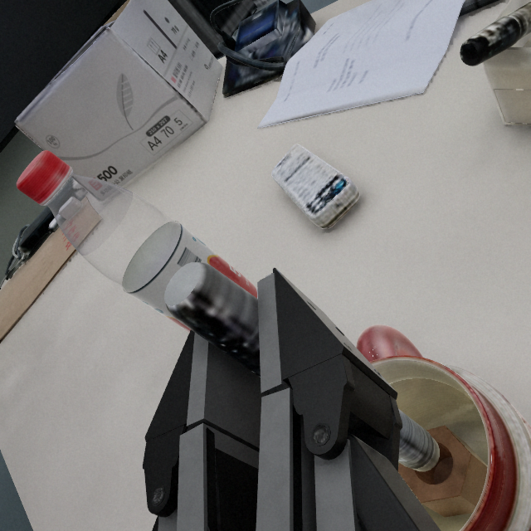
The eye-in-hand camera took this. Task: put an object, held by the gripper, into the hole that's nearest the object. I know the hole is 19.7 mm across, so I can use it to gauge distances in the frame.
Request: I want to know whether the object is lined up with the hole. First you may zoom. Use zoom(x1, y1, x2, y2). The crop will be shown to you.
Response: zoom(370, 390, 510, 530)
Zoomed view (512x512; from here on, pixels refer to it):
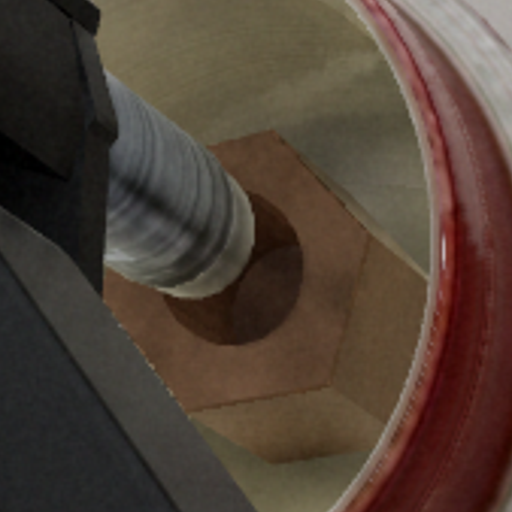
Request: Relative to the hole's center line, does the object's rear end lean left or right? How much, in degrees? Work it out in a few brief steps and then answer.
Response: Leading end at (195, 232)
10 mm back along its center line: (158, 206)
If it were straight, that would be at (156, 204)
The difference has a component of 1.5 px right
At about 8.19 px/mm, that's 1.5 / 8.19 = 0.2 mm
Its rear end leans asin(0.2 / 10) = 1° that way, so its leading end points left
Answer: 1° right
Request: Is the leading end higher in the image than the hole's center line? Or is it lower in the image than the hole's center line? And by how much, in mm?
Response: 4.8 mm lower
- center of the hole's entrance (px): (228, 265)
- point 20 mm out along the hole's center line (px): (156, 213)
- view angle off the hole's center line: 29°
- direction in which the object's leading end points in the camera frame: [0.62, 0.53, 0.57]
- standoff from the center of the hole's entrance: 22.9 mm
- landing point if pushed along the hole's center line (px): (277, 292)
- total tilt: 2°
